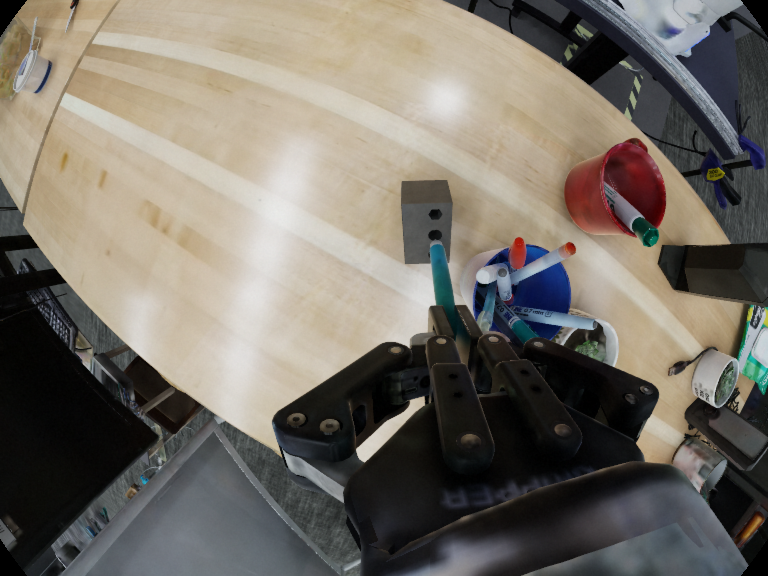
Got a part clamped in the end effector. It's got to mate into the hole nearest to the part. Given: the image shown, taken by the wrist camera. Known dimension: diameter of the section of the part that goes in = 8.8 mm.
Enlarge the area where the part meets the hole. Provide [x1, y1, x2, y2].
[390, 200, 490, 300]
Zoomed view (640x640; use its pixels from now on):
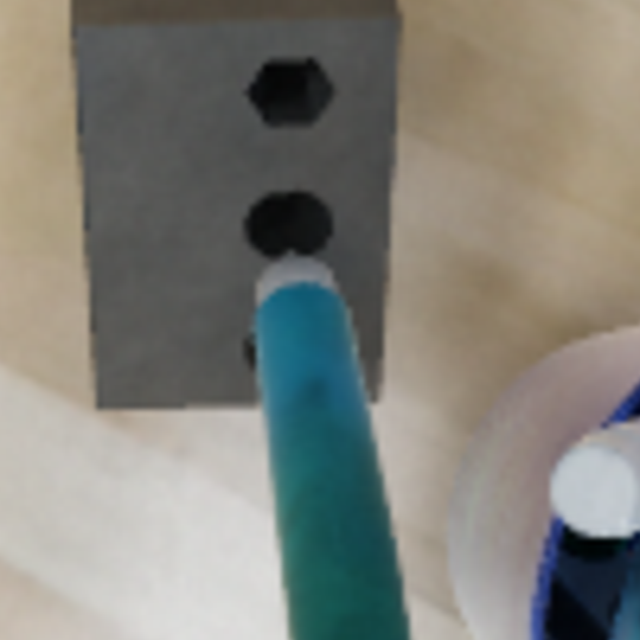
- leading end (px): [290, 254]
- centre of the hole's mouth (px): [289, 226]
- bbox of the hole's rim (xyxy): [245, 189, 333, 262]
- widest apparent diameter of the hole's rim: 89 px
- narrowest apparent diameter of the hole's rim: 71 px
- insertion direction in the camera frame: [0.06, -0.72, 0.69]
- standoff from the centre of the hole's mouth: 0.0097 m
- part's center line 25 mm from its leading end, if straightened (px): [306, 399]
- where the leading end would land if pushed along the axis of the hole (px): [285, 204]
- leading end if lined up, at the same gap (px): [294, 276]
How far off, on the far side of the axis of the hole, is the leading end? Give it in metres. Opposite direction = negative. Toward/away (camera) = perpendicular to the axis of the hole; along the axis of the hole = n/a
-0.0032
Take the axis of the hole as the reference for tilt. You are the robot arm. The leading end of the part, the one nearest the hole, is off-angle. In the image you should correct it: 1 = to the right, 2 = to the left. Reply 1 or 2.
1
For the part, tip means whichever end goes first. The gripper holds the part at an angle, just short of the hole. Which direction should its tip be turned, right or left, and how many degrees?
Right, 2 degrees
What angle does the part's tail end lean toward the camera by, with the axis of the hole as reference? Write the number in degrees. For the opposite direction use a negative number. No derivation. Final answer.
7
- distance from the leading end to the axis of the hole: 0.0032 m
